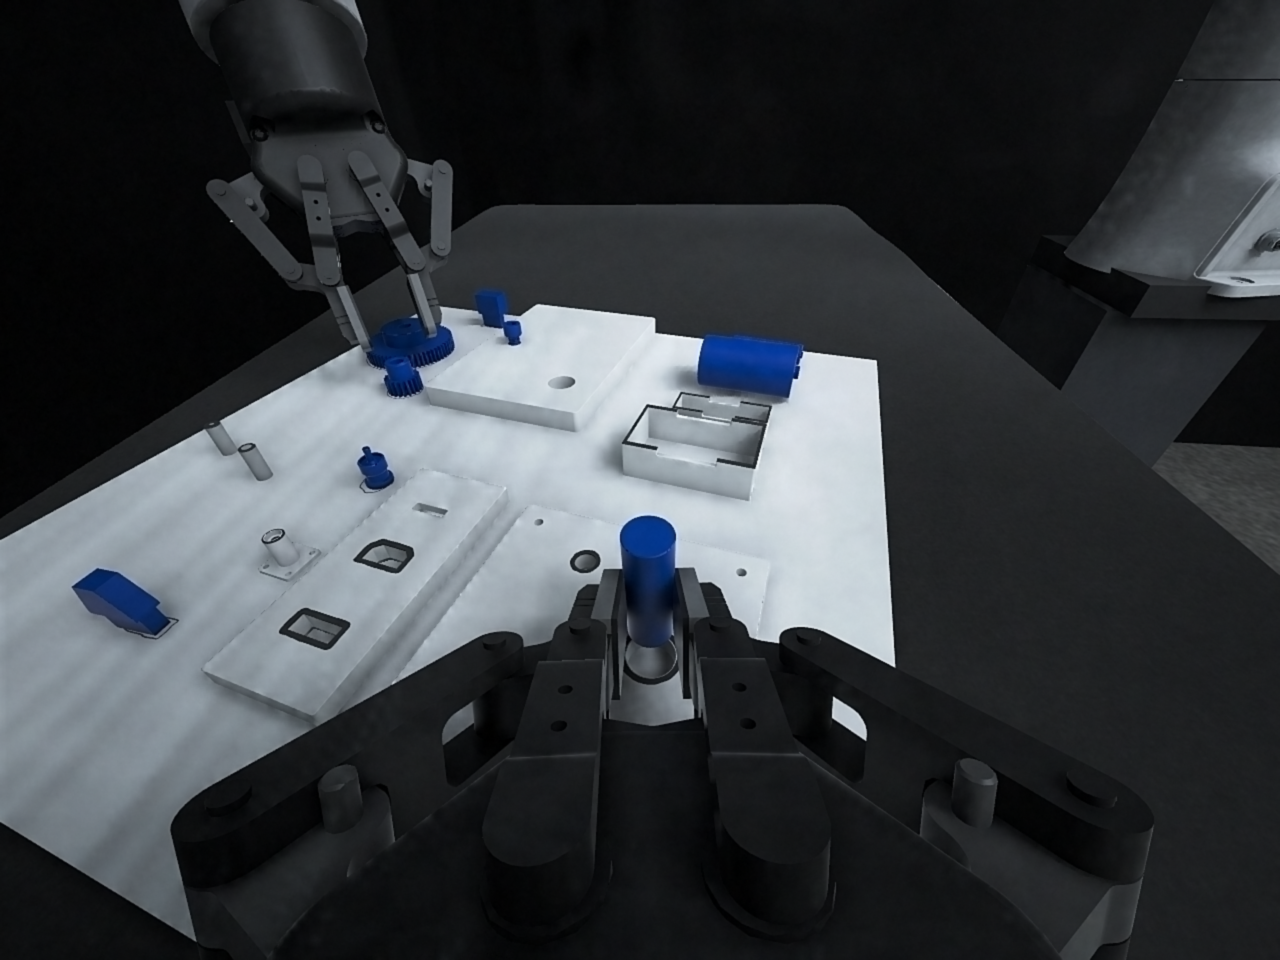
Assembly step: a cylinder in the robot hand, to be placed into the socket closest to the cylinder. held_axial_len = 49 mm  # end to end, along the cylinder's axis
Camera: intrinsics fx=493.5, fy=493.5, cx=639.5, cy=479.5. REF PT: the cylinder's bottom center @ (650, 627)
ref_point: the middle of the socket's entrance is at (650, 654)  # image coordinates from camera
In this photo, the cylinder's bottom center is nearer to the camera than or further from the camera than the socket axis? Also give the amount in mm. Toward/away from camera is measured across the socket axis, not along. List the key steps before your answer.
Bottom at (650, 627), socket at (650, 654)
Gap along the axis ≈ 2.6 mm
Pushed straight in, it lands at (650, 631)
Its miss has a component of 22.8 px further from the camera
Scale that way ≈ 2.56 px/mm
Offset = 22.8 / 2.56 = 8.9 mm
Final answer: further, 8.9 mm

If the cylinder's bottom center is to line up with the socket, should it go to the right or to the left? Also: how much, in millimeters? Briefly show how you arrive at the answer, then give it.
Bottom at (650, 627), socket at (650, 654)
Gap along the axis ≈ 2.6 mm
Pushed straight in, it lands at (650, 631)
Its miss has a component of 0.5 px to the left
Scale that way ≈ 2.88 px/mm
Offset = 0.5 / 2.88 = 0.2 mm
Final answer: right, 0.2 mm

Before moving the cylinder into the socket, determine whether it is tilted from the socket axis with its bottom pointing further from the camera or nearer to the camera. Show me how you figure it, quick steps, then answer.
If it were straight, the cylinder would be seen about 34° from end-on
It's seen about 31° from end-on
Its tail end leans 34 - 31 = 3° nearer to the camera, so its bottom points further from the camera
Final answer: further
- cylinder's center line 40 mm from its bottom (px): (648, 555)
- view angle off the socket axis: 31 degrees
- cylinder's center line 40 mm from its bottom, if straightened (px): (650, 549)
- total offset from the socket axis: 8.9 mm
